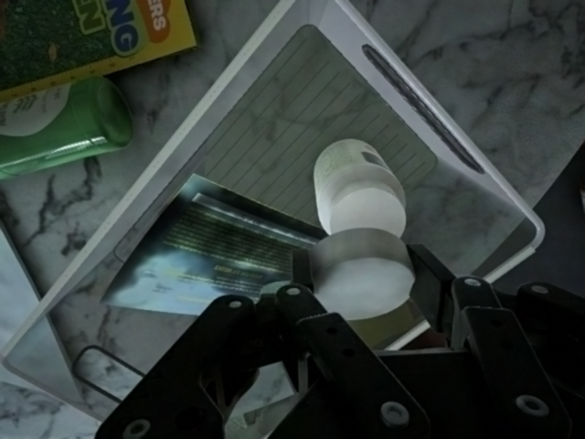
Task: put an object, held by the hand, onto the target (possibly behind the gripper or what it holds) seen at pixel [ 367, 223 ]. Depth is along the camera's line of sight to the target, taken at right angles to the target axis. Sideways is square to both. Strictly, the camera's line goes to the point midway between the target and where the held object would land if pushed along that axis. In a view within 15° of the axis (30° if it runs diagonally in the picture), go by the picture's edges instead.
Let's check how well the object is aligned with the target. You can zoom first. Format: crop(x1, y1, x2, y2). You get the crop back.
crop(270, 150, 450, 330)
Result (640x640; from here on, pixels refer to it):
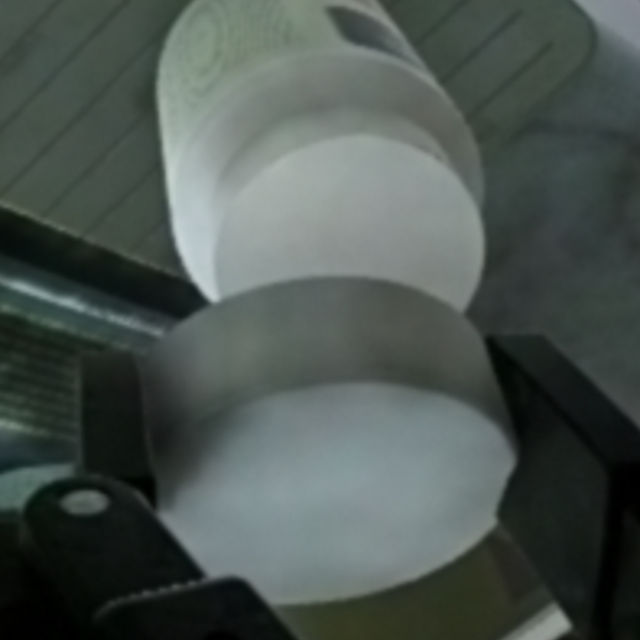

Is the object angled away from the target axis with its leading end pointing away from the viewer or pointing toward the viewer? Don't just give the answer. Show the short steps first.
Leading end at [303, 402]
10 mm back along its center line: [316, 466]
If it were straight, that would be at [314, 445]
The difference has a component of 23.7 px away from the viewer
At about 6.93 px/mm, that's 23.7 / 6.93 = 3.4 mm
Its tail end leans asin(3.4 / 10) = 20° that way, so its leading end points toward the viewer
Final answer: toward

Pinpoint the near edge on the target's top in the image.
[310, 141]

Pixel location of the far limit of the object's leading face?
[343, 499]

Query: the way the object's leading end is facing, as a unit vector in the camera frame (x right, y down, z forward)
[-0.04, -0.70, 0.71]

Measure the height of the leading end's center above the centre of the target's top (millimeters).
36.0

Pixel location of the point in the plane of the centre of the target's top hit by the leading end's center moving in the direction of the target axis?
[271, 279]
